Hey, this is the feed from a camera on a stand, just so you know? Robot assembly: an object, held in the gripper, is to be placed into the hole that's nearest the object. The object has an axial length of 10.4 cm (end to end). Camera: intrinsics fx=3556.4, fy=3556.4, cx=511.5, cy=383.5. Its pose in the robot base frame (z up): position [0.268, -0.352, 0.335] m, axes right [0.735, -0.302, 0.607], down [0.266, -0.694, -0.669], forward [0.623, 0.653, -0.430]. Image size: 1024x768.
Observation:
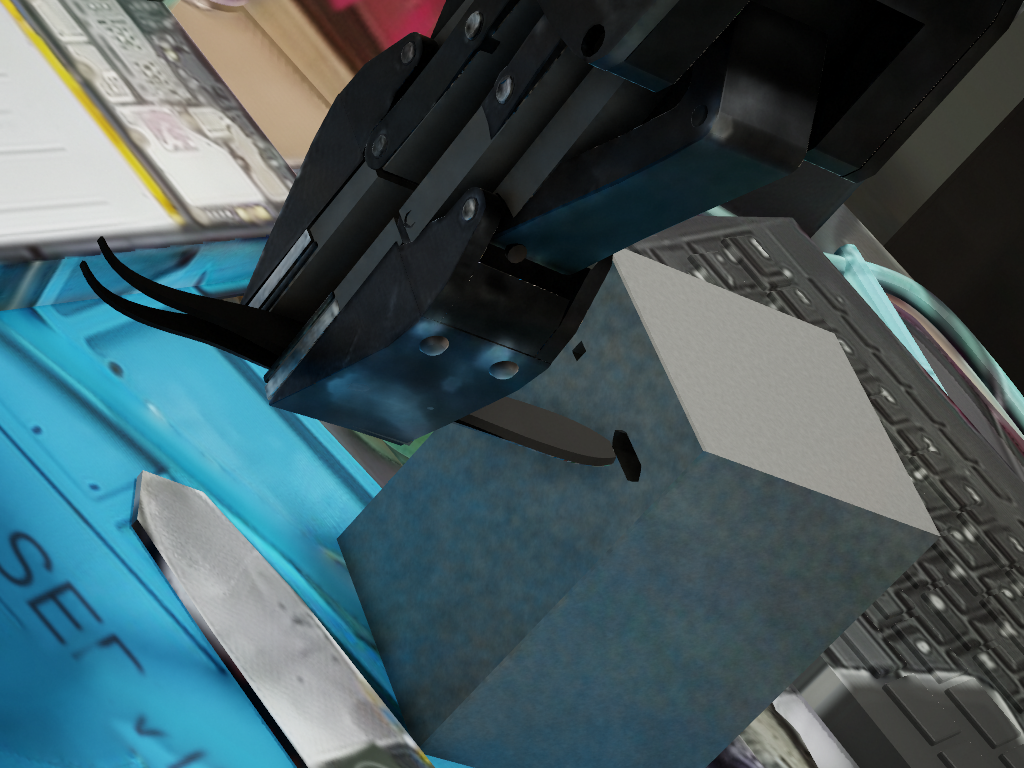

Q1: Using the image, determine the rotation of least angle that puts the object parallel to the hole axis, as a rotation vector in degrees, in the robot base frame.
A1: [0, 3, 3]
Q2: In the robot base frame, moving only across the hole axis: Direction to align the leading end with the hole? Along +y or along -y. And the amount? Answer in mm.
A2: +y, 8.1 mm
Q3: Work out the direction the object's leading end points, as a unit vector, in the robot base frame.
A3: [1.00, -0.05, 0.05]
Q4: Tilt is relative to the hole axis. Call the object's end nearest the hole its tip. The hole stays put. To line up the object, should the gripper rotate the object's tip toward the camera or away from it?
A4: Rotate the tip 4° away from the camera.
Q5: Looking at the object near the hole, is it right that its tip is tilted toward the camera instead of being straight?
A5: Yes
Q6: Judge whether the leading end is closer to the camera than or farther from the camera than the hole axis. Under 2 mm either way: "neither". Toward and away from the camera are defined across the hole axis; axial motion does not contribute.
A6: Closer
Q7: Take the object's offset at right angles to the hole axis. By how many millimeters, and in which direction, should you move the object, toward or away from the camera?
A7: 9.3 mm away from the camera
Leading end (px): (609, 453)
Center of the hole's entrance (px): (626, 455)
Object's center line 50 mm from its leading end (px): (377, 375)
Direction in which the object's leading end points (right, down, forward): [0.78, 0.27, 0.57]
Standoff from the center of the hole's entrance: 11.9 mm
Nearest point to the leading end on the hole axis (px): (577, 438)
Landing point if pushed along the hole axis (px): (658, 470)
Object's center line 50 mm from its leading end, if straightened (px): (389, 375)
